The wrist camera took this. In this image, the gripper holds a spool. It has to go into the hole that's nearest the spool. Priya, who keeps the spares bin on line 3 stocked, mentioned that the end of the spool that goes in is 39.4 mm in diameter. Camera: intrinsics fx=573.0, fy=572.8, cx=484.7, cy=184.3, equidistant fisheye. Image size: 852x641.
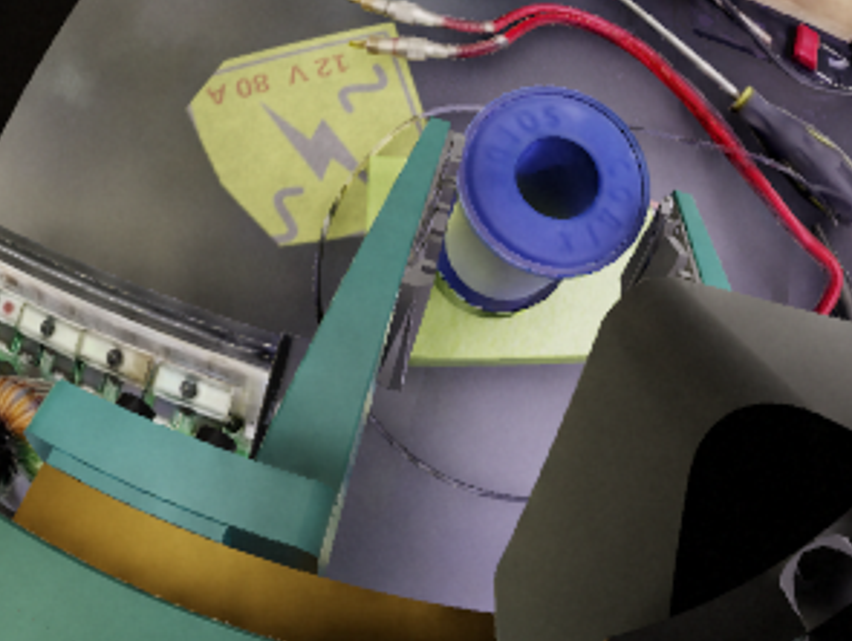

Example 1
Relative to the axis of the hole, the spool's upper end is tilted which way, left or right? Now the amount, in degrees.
Left, 1°

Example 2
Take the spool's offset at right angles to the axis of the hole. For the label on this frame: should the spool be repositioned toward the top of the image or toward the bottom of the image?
Top

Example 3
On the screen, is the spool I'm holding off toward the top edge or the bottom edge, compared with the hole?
bottom
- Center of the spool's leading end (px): (502, 242)
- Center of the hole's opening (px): (492, 251)
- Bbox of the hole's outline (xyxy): [425, 189, 557, 319]
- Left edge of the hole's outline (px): (424, 248)
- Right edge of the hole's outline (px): (557, 254)
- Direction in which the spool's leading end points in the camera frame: [-0.18, 0.33, 0.93]

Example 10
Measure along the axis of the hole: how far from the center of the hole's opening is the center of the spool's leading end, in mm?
Can't tell exactly at this size: about 6 to 25 mm. A closer look would help.
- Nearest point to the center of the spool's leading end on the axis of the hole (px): (508, 233)
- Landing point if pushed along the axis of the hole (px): (487, 260)
